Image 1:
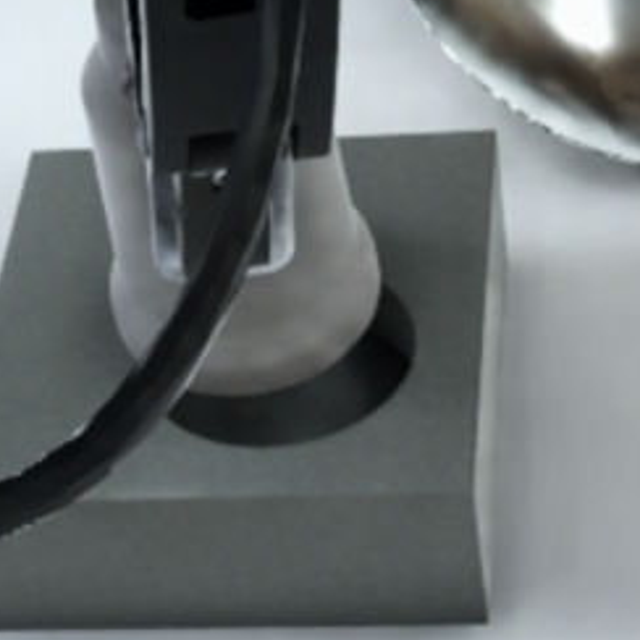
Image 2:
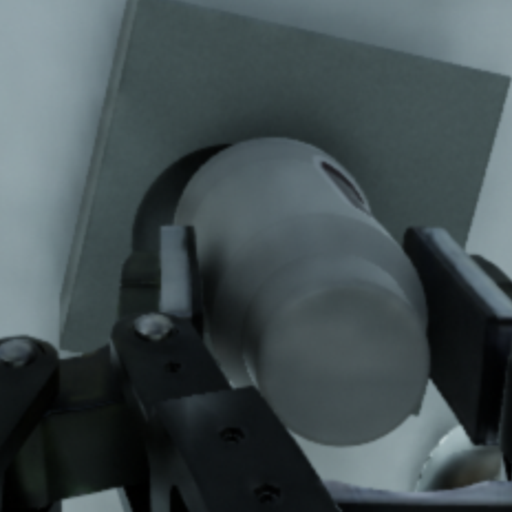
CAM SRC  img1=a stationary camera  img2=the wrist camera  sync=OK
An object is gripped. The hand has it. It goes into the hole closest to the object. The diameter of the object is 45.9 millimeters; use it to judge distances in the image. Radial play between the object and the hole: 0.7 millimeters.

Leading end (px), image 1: [248, 298]
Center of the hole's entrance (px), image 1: [277, 350]
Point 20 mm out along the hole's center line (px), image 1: [262, 261]
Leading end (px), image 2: [269, 232]
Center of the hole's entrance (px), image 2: [228, 240]
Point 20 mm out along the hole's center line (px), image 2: [246, 269]
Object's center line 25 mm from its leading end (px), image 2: [287, 267]
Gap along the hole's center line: 5.3 mm
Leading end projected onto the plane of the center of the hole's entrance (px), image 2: [263, 226]
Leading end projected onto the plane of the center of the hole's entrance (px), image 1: [252, 321]
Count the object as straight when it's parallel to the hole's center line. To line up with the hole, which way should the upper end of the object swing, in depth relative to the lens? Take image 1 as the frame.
Away from the lens
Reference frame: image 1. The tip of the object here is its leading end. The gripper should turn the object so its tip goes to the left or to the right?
So the tip goes to the left.
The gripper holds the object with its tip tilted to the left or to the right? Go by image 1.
The tip is tilted to the right.
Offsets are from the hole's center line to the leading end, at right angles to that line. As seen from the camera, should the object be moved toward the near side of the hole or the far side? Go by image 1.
near
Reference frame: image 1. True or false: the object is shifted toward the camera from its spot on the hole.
False
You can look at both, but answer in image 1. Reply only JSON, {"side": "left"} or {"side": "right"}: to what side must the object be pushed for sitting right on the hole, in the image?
{"side": "right"}
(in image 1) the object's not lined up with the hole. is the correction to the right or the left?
to the right
